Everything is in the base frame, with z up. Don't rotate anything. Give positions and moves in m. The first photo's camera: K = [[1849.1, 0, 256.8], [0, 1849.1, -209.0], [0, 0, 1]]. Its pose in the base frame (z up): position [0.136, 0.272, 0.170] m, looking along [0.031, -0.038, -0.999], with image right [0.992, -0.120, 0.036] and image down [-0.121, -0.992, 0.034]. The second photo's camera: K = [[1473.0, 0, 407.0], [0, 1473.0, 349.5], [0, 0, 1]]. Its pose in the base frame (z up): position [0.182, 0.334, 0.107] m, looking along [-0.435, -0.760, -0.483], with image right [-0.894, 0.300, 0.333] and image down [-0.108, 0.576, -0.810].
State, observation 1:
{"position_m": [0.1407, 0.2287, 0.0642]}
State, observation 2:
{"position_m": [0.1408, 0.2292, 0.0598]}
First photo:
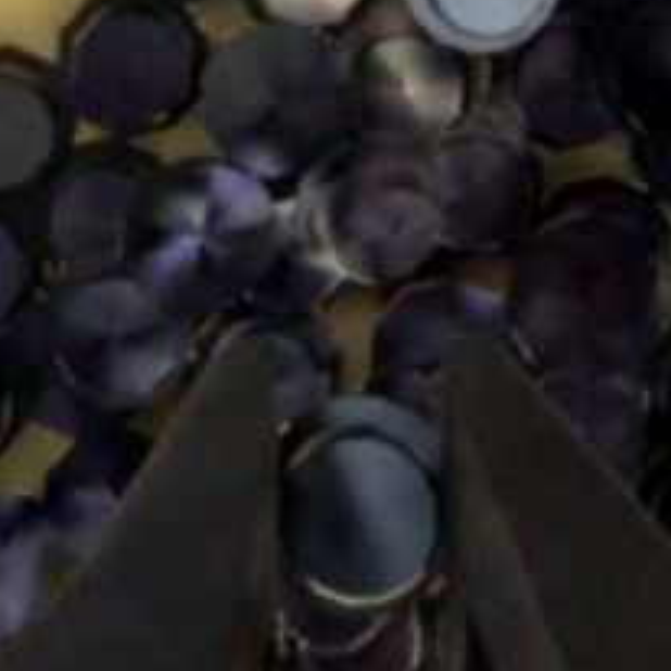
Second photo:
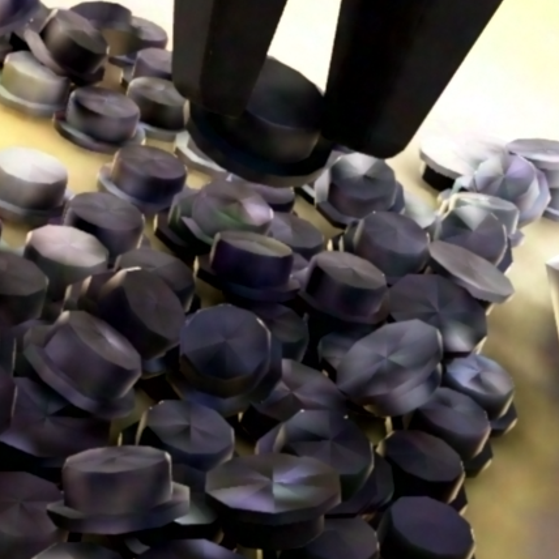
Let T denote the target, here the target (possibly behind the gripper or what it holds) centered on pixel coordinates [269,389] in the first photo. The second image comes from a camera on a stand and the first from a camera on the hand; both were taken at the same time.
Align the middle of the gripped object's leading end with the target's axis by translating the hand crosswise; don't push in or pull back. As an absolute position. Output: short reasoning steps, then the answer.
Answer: Now at [0.1408, 0.2292, 0.0598]
Move by [-0.0047, -0.0049, 0.0000]
x: 0.1408 - 0.0047 = 0.1361
y: 0.2292 - 0.0049 = 0.2243
z: 0.0598 + 0.0000 = 0.0598
So: [0.1361, 0.2243, 0.0598]
